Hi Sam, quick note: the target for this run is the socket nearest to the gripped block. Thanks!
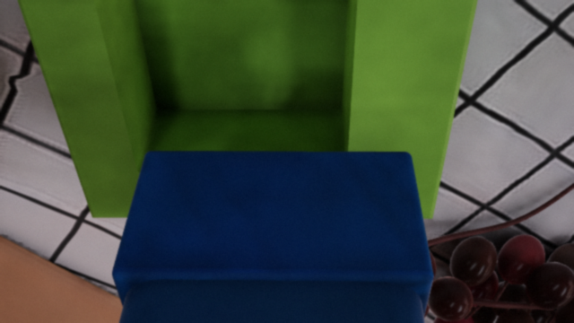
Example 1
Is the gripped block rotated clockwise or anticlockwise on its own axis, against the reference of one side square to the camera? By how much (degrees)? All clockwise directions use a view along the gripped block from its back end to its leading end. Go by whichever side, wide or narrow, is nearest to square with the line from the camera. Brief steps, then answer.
Across its leading end, its midline runs from [164, 234] to [397, 236]
Square to the camera, that would run from [163, 230] to [396, 239]
So it's rolled about 3° anticlockwise
Answer: Anticlockwise, 3°
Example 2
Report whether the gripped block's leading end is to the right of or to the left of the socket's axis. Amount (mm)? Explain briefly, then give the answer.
Leading end at [280, 235], socket at [233, 89]
Gap along the axis ≈ 29.1 mm
Pushed straight in, it lands at [283, 162]
Its miss has a component of 55.7 px to the right
Scale that way ≈ 3.43 px/mm
Offset = 55.7 / 3.43 = 16.2 mm
Answer: Right, 16.2 mm
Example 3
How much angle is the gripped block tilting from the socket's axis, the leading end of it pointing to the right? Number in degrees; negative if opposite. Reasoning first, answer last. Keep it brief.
Leading end at [280, 235]
20 mm back along its center line: [278, 297]
If it were straight, that would be at [278, 296]
The difference has a component of 0.0 px to the right
At about 4.02 px/mm, that's 0.0 / 4.02 = 0.0 mm
Its back end leans asin(0.0 / 20) = 0° that way
Answer: 0
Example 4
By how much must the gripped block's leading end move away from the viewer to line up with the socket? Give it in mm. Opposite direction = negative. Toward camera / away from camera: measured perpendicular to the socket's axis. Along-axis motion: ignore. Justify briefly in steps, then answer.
Leading end at [280, 235], socket at [233, 89]
Gap along the axis ≈ 29.1 mm
Pushed straight in, it lands at [283, 162]
Its miss has a component of 68.9 px away from the viewer
Scale that way ≈ 2.64 px/mm
Offset = 68.9 / 2.64 = 26.1 mm
Answer: -26.1
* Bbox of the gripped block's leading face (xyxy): [144, 147, 412, 303]
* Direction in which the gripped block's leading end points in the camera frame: [0.02, -0.68, 0.73]
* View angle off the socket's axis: 36°
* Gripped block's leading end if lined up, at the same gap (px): [223, 159]
